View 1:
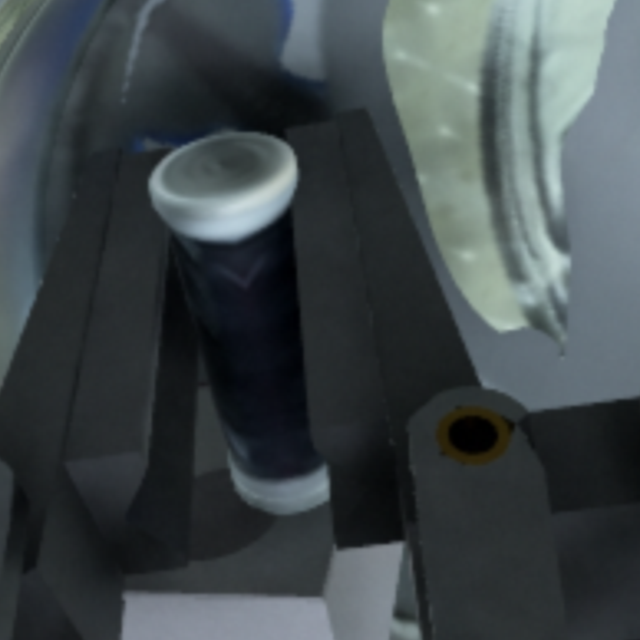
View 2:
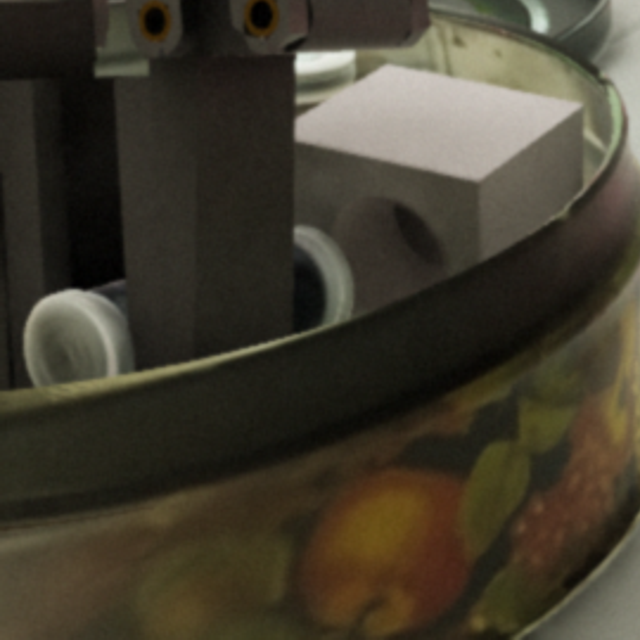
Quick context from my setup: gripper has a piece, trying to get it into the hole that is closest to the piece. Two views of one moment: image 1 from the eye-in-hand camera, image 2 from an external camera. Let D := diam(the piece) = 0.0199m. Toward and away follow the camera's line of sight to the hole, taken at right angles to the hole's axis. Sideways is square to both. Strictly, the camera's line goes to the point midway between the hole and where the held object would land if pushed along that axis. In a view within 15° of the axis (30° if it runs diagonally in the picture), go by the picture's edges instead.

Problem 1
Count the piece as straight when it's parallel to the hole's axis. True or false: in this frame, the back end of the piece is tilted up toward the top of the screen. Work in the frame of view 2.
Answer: True
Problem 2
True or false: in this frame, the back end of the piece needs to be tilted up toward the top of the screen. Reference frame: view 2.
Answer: False
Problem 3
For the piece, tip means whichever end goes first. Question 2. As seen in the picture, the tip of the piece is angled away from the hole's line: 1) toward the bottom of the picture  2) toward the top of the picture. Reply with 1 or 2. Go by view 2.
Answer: 1
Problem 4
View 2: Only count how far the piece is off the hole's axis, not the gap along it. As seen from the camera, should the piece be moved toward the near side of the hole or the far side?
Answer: near
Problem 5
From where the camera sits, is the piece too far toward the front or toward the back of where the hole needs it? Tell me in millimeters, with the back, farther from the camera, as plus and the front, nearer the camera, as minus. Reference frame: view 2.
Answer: +13.5 mm
